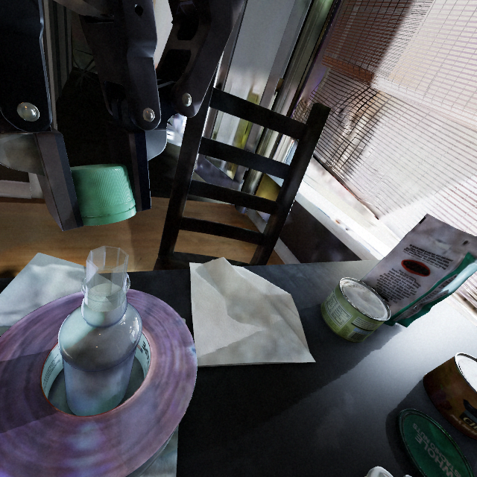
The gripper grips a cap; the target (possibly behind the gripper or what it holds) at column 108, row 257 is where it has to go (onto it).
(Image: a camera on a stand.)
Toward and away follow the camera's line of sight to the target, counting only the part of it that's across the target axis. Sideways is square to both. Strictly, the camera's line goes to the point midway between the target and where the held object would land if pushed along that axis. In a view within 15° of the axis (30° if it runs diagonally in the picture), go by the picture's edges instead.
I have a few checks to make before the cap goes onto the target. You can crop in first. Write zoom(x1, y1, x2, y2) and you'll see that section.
zoom(30, 130, 230, 330)
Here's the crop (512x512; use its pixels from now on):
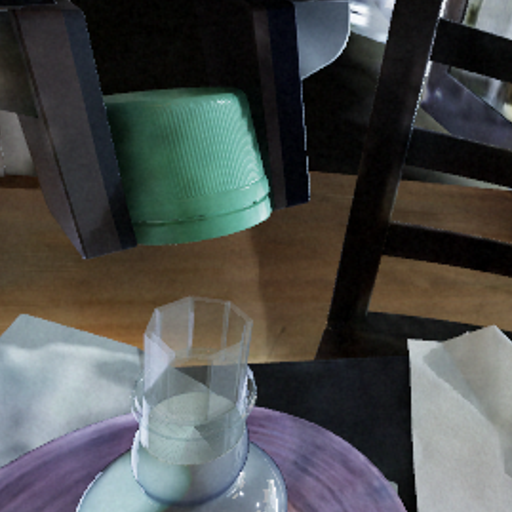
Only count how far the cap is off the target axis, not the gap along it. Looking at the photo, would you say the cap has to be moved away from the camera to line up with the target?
Yes
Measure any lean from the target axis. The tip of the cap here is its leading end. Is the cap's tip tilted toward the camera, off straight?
Yes.
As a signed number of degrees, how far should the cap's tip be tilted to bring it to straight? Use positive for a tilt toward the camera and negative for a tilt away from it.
-18.8°
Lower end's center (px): x=199, y=222
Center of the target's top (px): x=201, y=326
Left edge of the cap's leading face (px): x=120, y=234
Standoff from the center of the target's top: 0.0289 m
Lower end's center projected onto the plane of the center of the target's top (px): x=191, y=337
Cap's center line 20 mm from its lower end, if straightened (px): x=205, y=122
